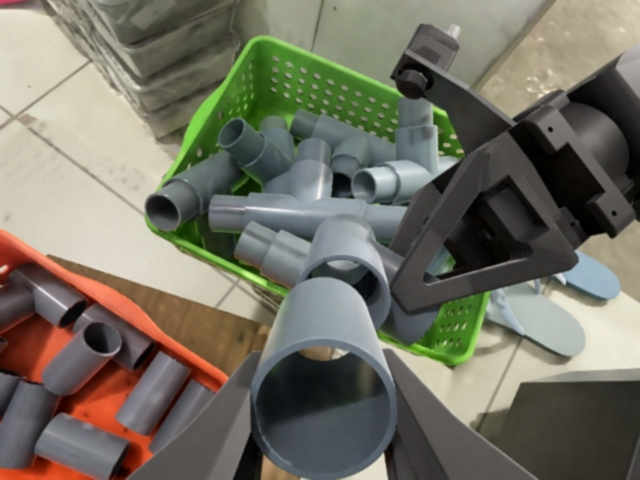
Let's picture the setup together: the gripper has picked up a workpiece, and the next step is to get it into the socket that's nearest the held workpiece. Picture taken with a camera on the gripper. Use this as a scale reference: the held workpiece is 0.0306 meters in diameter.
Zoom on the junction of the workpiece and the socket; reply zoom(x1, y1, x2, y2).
zoom(120, 140, 460, 480)
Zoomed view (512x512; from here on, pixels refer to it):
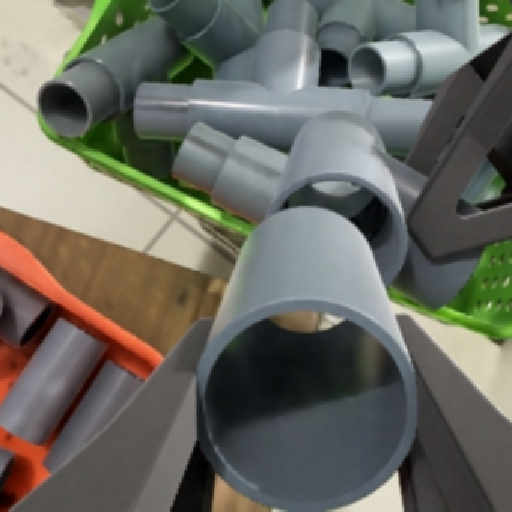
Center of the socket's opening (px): (334, 241)
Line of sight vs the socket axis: 21 degrees
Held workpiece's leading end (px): (306, 274)
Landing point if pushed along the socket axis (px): (311, 234)
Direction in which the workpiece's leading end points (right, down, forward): [0.01, -0.12, 0.99]
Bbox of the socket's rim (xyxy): [271, 180, 397, 299]

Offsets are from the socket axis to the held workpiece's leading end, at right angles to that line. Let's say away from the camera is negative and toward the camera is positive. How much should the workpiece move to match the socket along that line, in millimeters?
-1.4 mm
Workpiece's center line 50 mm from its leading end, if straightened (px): (285, 418)
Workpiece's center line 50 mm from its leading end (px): (305, 385)

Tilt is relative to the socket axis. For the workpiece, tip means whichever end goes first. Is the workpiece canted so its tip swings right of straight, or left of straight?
Left

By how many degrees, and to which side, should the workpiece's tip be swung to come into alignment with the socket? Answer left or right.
3 degrees, right

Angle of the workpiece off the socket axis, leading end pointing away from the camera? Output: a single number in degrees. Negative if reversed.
6
